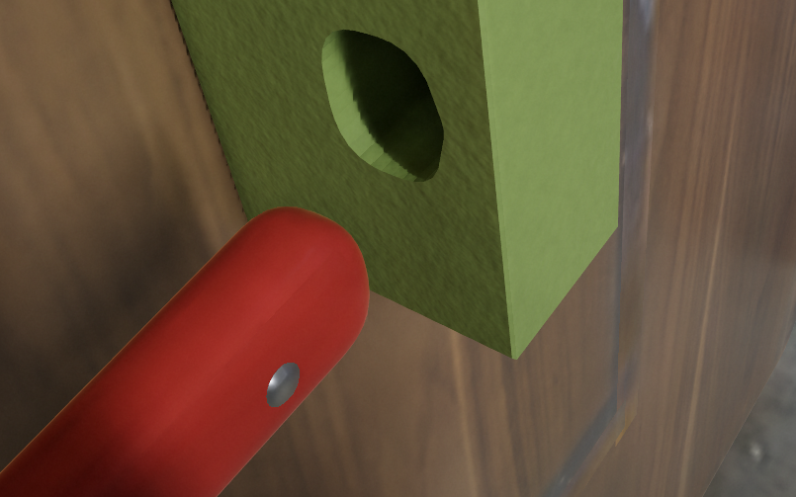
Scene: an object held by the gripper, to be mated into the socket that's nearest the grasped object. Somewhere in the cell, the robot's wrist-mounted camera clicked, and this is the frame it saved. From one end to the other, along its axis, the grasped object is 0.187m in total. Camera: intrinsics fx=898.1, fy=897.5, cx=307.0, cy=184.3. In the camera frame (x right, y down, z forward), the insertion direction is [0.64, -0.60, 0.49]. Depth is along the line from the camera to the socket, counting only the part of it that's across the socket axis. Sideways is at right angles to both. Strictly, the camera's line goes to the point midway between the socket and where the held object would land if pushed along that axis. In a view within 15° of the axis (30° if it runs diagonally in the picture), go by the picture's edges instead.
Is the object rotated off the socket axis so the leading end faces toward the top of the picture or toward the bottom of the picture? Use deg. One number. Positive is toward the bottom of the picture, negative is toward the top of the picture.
-1
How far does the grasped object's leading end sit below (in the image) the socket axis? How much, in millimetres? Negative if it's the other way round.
7.2
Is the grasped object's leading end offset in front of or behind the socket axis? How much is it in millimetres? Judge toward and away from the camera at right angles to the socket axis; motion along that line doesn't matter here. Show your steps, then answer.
Leading end at (338, 244), socket at (380, 108)
Gap along the axis ≈ 16.7 mm
Pushed straight in, it lands at (433, 148)
Its miss has a component of 10.5 px toward the viewer
Scale that way ≈ 5.39 px/mm
Offset = 10.5 / 5.39 = 1.9 mm
Final answer: 1.9 mm in front
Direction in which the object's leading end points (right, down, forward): [0.62, -0.61, 0.50]
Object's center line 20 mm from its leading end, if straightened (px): (199, 385)
